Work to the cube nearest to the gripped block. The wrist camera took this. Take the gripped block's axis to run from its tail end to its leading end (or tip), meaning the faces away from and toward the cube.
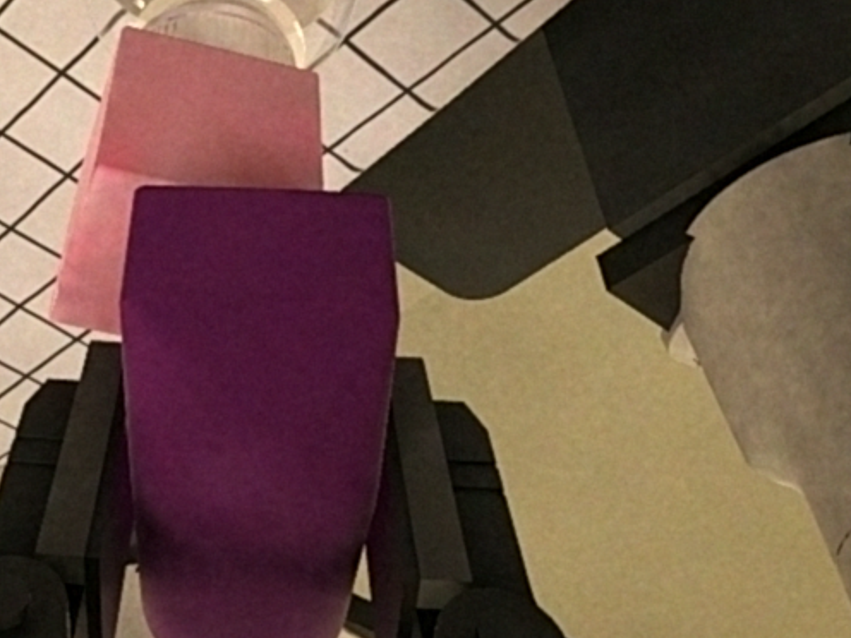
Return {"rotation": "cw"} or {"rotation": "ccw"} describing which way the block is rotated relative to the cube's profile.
{"rotation": "ccw"}
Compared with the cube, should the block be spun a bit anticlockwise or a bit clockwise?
clockwise
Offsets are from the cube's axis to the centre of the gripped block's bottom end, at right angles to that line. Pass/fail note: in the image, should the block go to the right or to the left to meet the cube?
To the left
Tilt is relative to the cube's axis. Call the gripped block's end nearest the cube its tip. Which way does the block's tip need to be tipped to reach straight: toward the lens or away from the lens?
Away from the lens, by 4°.
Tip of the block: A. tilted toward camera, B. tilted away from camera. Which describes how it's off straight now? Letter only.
A
